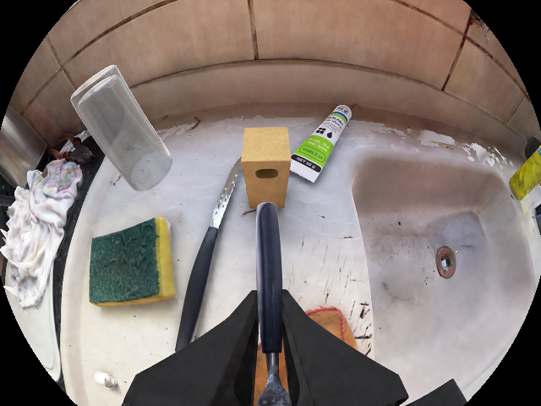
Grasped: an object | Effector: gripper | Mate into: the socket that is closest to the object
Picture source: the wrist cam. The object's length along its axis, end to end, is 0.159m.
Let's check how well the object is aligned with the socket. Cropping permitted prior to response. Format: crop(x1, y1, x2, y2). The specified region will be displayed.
crop(180, 140, 330, 290)
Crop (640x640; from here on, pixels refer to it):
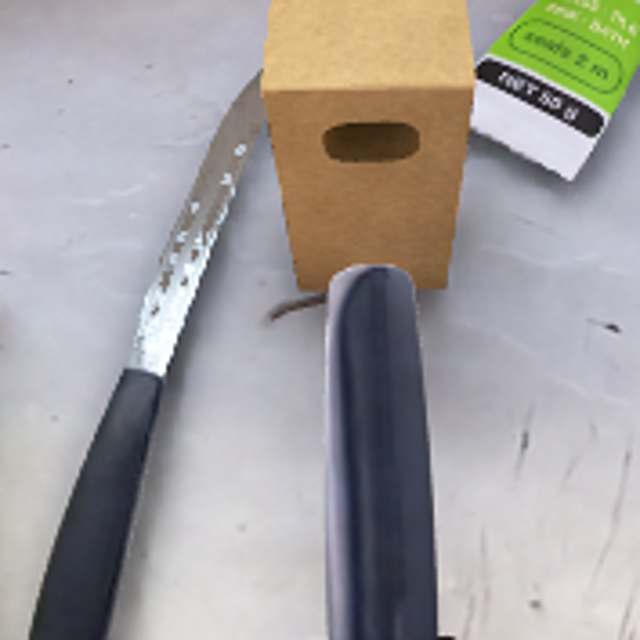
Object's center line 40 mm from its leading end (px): (379, 543)
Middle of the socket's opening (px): (371, 142)
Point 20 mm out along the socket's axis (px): (372, 247)

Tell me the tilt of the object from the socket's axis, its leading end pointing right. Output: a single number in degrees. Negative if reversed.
-0.8

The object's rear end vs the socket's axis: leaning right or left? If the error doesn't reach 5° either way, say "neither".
neither
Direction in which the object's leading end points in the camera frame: [-0.03, -0.87, 0.49]
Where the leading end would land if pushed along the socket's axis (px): (369, 135)
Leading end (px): (371, 270)
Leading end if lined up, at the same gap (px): (373, 276)

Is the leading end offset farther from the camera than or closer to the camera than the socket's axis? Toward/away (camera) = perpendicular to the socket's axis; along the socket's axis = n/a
Closer

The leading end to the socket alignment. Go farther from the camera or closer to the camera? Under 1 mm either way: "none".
Farther
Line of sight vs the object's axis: 60.5°
